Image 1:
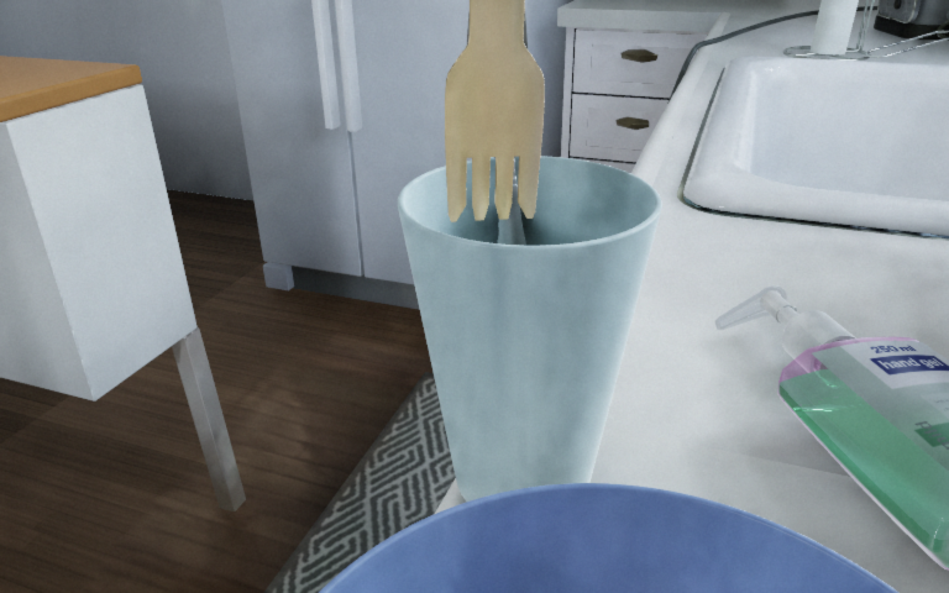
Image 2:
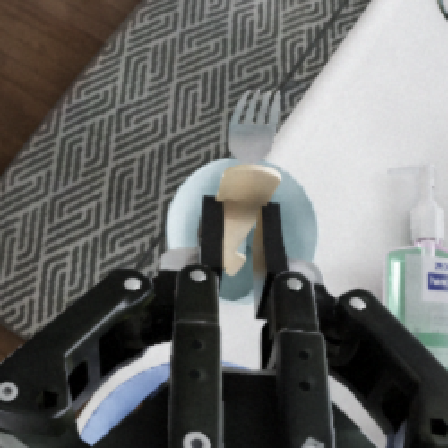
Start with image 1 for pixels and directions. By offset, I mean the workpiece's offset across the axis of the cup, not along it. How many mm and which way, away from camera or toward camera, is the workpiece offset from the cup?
30.2 mm toward the camera.

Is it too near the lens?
Yes

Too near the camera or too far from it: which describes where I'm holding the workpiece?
Too near the camera.

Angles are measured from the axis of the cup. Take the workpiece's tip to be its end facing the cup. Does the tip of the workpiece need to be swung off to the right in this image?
Yes.

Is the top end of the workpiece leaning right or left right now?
Right

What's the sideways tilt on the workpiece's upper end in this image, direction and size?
Right, 2°

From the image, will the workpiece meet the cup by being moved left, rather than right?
No

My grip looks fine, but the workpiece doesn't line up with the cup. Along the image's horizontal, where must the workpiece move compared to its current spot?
To the right of it.
